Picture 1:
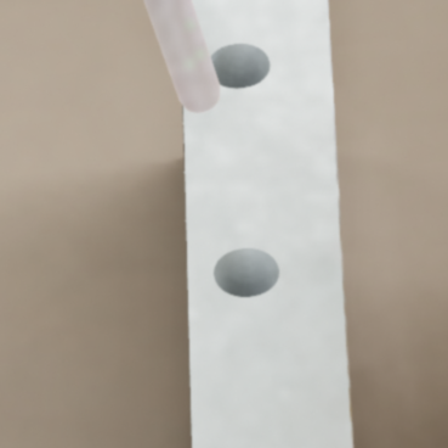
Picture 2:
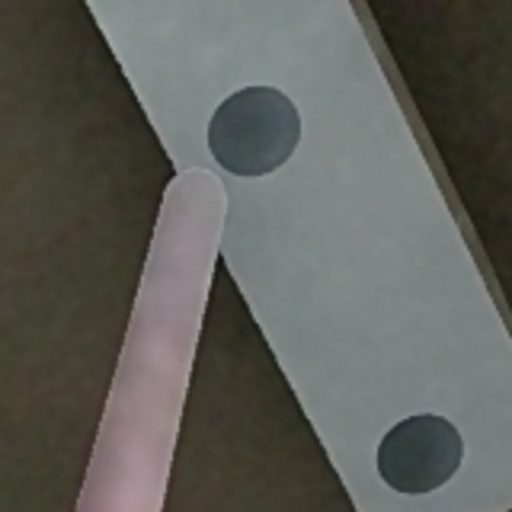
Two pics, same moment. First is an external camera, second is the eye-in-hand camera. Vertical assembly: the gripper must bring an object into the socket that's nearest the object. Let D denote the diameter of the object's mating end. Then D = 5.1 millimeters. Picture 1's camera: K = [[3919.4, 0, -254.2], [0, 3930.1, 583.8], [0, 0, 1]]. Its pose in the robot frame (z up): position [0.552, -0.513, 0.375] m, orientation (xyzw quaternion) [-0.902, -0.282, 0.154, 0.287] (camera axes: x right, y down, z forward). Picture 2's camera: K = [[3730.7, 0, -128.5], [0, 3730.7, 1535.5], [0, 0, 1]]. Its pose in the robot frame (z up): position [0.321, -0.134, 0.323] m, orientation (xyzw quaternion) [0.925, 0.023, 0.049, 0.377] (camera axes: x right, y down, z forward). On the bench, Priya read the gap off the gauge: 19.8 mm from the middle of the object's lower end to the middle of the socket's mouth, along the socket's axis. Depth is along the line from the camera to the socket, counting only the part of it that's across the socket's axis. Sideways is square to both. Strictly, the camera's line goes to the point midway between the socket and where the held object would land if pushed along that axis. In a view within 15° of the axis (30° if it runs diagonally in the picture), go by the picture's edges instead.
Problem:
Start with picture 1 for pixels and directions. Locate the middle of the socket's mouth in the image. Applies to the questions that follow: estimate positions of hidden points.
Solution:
(246, 272)
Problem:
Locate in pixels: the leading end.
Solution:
(203, 105)
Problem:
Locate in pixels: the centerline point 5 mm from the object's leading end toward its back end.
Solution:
(192, 72)
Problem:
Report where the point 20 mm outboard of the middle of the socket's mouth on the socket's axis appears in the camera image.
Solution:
(243, 152)
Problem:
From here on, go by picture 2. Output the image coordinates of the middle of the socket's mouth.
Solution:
(254, 131)
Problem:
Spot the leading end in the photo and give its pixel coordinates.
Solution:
(198, 189)
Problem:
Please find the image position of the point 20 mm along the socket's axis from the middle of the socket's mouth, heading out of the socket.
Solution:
(292, 245)
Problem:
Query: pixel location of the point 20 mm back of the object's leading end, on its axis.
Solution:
(166, 318)
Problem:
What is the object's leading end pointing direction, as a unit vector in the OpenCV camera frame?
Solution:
[0.18, -0.71, 0.68]
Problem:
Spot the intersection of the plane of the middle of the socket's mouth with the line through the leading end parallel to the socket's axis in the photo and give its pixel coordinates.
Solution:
(164, 78)
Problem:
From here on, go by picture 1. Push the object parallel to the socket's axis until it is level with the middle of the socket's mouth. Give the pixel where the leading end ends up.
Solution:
(208, 224)
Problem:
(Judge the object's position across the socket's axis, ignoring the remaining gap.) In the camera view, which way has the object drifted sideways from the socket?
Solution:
To the left
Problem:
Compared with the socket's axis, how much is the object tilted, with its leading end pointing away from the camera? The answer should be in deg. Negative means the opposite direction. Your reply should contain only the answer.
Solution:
-6
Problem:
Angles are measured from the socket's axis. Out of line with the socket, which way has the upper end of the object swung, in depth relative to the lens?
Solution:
Away from the lens
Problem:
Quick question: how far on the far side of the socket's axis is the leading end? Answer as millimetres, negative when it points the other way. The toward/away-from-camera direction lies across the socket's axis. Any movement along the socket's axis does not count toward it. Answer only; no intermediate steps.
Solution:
+7.7
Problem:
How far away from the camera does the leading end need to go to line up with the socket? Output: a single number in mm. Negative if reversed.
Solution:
-7.7
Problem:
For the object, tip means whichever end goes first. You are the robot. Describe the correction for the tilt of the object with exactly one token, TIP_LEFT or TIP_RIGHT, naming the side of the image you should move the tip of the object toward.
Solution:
TIP_LEFT
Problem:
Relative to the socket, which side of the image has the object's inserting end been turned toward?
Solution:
Right
